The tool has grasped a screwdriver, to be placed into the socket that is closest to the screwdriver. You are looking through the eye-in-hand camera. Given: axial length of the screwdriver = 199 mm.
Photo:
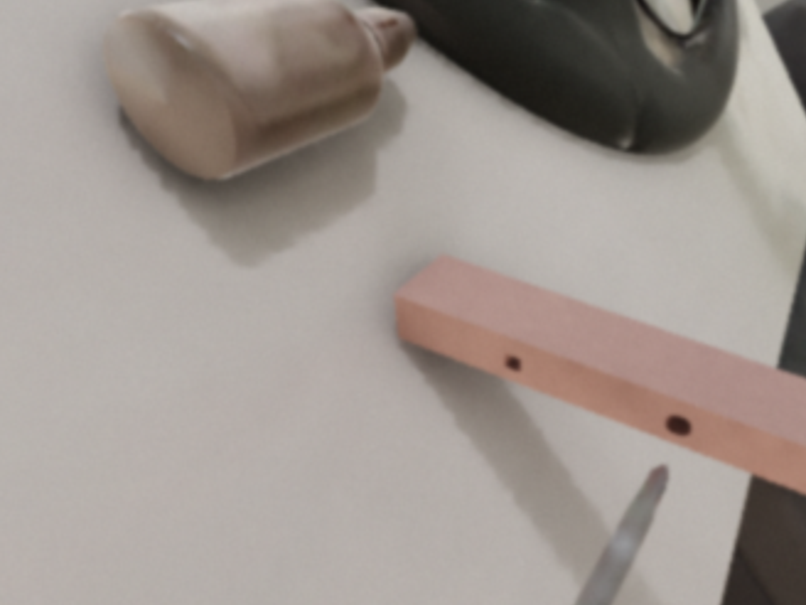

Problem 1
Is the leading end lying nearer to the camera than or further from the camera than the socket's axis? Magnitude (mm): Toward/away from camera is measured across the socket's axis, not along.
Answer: further, 3.7 mm
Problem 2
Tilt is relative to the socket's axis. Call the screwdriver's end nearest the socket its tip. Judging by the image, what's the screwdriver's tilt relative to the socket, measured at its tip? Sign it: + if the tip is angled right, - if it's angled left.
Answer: 4°
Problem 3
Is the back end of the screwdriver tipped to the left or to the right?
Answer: left
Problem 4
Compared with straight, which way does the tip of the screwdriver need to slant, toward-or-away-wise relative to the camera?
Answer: Toward the camera
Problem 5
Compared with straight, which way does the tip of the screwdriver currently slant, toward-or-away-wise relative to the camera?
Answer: Away from the camera
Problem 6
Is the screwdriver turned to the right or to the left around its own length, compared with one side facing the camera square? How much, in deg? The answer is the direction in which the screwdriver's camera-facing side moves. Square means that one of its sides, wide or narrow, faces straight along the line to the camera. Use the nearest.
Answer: Hard to tell from this view: probably between 14° left and 22° right. A closer look or another angle would help.
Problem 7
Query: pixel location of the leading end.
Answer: (664,466)
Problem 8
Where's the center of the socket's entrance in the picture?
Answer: (678,425)
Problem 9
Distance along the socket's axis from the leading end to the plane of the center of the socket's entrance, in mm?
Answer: 10.0 mm
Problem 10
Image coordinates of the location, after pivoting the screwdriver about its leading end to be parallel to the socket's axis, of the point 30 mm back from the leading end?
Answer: (620,581)
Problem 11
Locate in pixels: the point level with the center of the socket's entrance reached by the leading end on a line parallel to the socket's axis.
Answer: (676,436)
